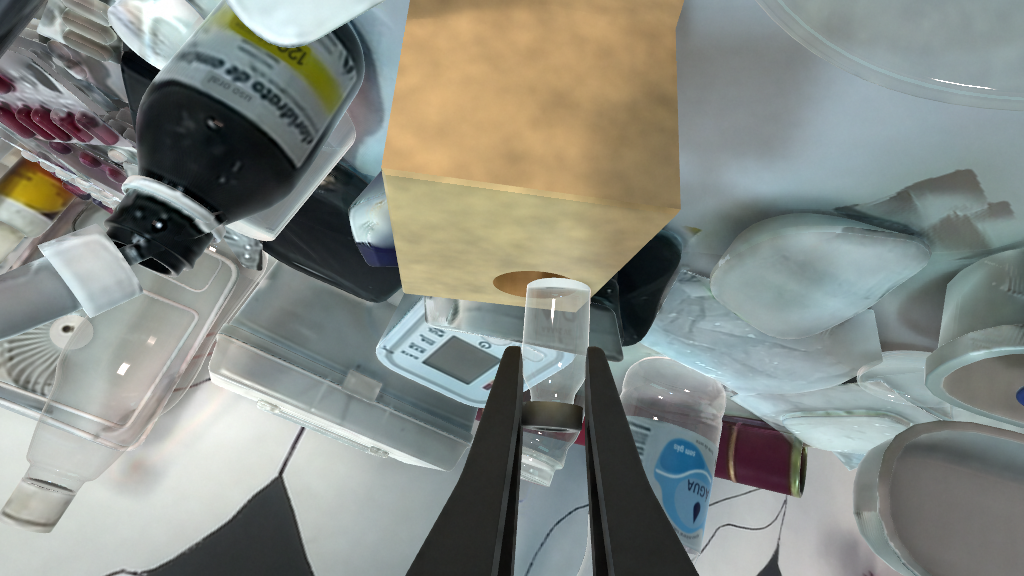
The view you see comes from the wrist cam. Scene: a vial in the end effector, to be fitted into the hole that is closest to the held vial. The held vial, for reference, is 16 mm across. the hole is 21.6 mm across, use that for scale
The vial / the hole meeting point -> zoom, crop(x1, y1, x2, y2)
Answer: crop(440, 250, 670, 480)
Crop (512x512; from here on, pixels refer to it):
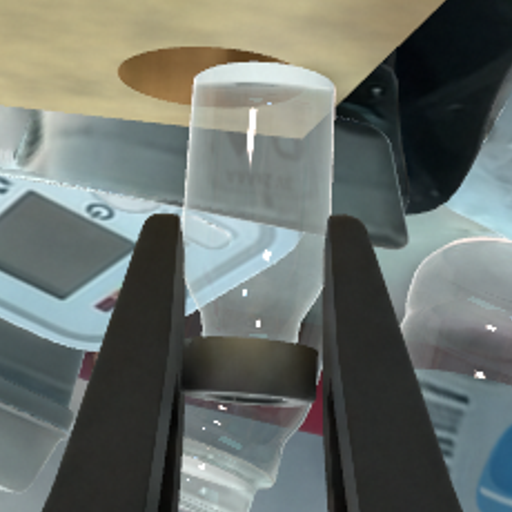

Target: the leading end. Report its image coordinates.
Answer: (263, 87)

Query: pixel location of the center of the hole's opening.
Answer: (212, 79)

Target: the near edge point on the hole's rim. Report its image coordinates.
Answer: (211, 46)

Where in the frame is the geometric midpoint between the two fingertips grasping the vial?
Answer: (253, 235)

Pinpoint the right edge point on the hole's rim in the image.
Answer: (307, 84)

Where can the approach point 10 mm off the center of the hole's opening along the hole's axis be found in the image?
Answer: (206, 164)

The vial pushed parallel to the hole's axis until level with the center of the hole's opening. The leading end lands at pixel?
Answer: (264, 83)

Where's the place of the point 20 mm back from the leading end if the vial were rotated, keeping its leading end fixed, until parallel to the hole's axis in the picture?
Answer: (255, 263)

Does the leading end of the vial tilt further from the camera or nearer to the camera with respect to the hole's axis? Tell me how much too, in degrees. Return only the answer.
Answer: 2° further

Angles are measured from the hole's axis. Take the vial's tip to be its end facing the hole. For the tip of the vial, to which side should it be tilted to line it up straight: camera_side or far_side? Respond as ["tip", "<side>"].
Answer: ["tip", "camera_side"]

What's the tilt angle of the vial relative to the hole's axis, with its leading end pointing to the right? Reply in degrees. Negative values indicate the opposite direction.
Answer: 0

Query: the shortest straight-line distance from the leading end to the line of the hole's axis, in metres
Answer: 0.0059

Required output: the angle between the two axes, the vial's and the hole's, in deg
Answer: 2
